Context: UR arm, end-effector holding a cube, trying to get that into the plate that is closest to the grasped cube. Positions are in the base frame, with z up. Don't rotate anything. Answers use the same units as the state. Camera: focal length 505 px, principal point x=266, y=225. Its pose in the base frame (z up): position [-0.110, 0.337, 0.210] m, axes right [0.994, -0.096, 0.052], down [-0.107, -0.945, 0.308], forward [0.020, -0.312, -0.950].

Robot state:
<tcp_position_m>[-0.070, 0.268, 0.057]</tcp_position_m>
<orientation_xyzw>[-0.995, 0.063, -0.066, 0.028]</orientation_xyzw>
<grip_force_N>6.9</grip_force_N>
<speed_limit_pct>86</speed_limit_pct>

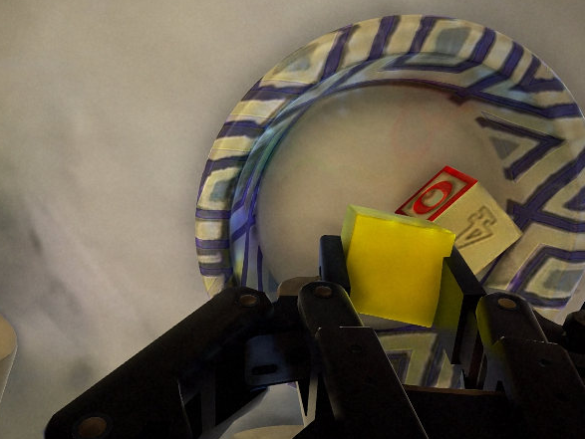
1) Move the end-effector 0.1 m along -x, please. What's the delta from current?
[-0.100, 0.000, 0.000]
